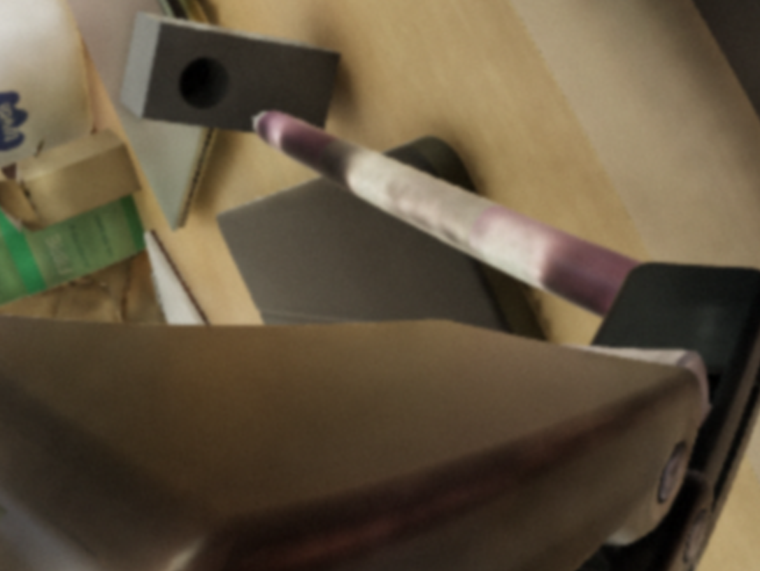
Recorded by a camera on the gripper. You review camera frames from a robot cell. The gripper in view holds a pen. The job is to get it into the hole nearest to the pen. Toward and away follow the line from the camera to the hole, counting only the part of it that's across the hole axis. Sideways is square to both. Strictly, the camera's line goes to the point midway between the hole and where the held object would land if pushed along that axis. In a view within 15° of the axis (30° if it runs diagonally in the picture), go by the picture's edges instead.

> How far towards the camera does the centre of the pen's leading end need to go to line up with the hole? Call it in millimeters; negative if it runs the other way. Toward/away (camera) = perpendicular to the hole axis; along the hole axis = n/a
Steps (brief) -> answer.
Leading end at (253, 117), hole at (204, 83)
Gap along the axis ≈ 18.4 mm
Pushed straight in, it lands at (228, 103)
Its miss has a component of 31.2 px farther from the camera
Scale that way ≈ 3.06 px/mm
Offset = 31.2 / 3.06 = 10.2 mm
Answer: +10.2
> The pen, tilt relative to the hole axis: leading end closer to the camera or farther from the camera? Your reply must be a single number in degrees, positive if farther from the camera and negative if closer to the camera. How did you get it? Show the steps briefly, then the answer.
Leading end at (253, 117)
50 mm back along its center line: (347, 164)
If it were straight, that would be at (342, 168)
The difference has a component of 3.3 px farther from the camera
At about 3.59 px/mm, that's 3.3 / 3.59 = 0.9 mm
Its tail end leans asin(0.9 / 50) = 1° that way, so its leading end points closer to the camera
Answer: -1
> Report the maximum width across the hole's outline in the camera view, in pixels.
53 px
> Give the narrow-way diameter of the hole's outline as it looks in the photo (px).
49 px
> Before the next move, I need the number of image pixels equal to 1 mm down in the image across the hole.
3.4
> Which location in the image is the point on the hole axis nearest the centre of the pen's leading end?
(227, 96)
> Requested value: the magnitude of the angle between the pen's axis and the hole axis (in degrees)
2°
